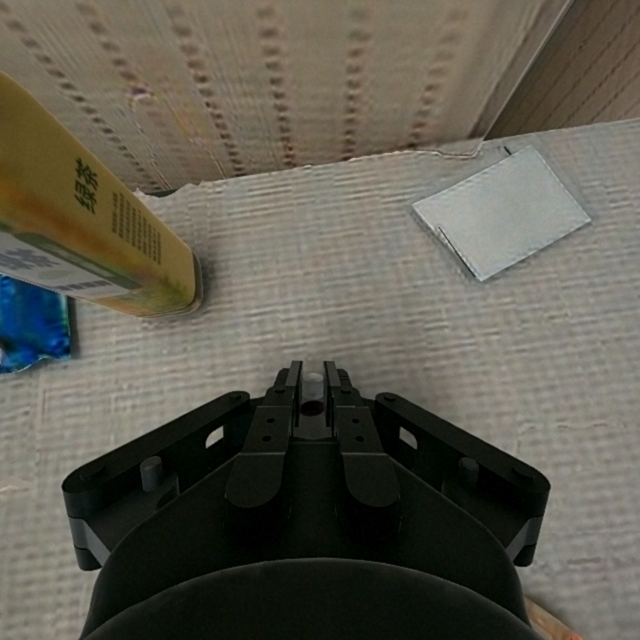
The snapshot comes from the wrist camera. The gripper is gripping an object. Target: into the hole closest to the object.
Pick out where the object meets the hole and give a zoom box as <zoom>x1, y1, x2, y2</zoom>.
<zoom>270, 360, 370, 460</zoom>
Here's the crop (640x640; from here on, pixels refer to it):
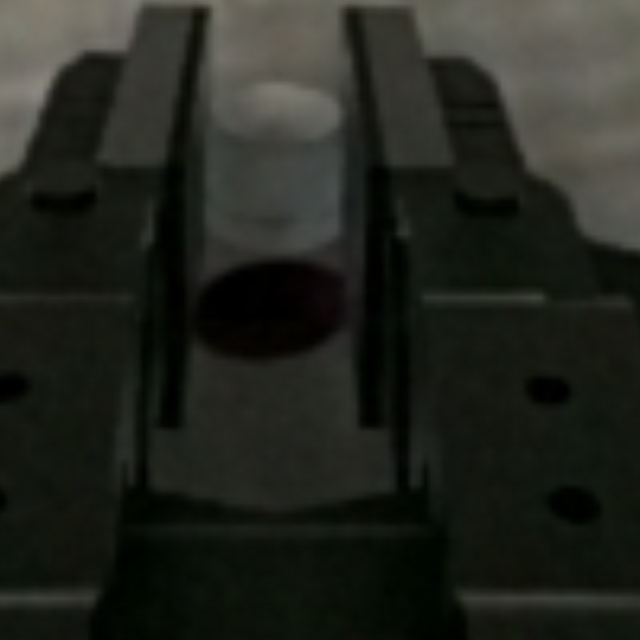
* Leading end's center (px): (275, 213)
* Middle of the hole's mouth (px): (269, 306)
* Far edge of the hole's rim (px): (264, 262)
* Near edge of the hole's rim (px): (274, 355)
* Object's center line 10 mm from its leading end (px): (277, 117)
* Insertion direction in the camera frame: [0.10, 0.96, 0.27]
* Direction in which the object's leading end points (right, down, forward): [-0.03, 0.97, 0.25]
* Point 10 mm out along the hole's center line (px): (257, 215)
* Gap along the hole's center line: 9.7 mm
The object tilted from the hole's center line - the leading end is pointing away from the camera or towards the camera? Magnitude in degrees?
Towards, 1 deg
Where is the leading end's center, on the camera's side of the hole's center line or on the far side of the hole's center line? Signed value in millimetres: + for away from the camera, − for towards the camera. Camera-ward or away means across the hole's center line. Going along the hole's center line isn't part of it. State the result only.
0.5
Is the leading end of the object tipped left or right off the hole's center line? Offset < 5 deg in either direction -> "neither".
Left
